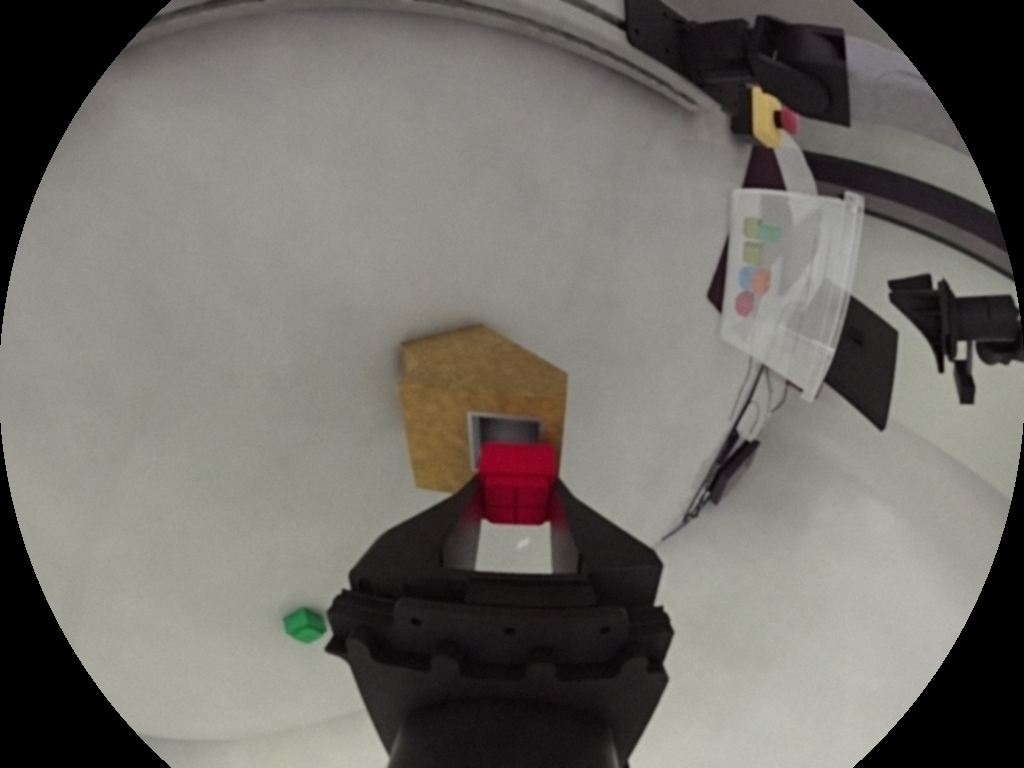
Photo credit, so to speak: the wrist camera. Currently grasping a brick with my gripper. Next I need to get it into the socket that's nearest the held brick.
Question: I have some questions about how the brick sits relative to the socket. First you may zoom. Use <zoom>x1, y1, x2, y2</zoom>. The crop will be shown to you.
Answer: <zoom>450, 370, 640, 560</zoom>
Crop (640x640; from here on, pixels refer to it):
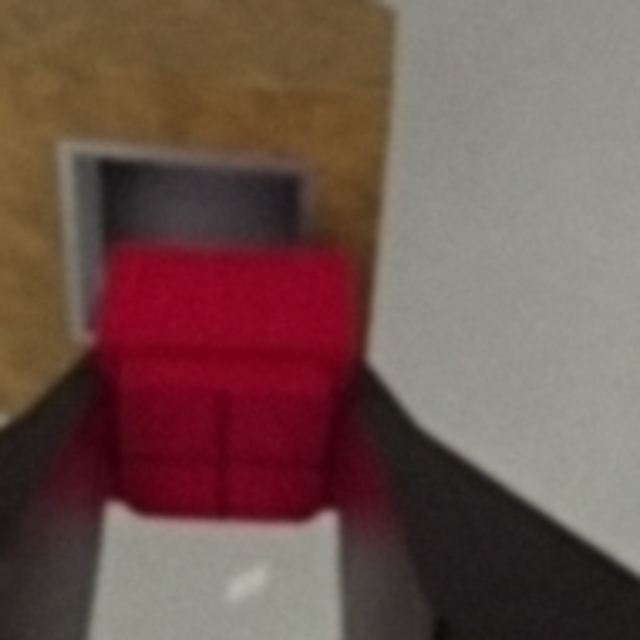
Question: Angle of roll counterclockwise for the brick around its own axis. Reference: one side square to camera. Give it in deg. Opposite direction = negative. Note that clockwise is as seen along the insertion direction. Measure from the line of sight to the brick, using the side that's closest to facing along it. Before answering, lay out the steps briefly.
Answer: Across its leading end, its midline runs from [118, 331] to [342, 338]
Square to the camera, that would run from [118, 327] to [342, 341]
So it's rolled about 2° counterclockwise
Answer: 2
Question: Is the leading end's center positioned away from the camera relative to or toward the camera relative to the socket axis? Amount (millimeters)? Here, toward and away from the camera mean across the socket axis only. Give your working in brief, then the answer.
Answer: Leading end at [230, 335], socket at [185, 258]
Gap along the axis ≈ 9.5 mm
Pushed straight in, it lands at [239, 295]
Its miss has a component of 22.1 px away from the camera
Scale that way ≈ 5.39 px/mm
Offset = 22.1 / 5.39 = 4.1 mm
Answer: away, 4.1 mm
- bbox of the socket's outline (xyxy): [71, 152, 301, 355]
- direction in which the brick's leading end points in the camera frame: [0.06, -0.48, 0.88]
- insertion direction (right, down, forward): [0.16, -0.42, 0.89]
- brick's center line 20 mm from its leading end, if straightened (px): [207, 430]
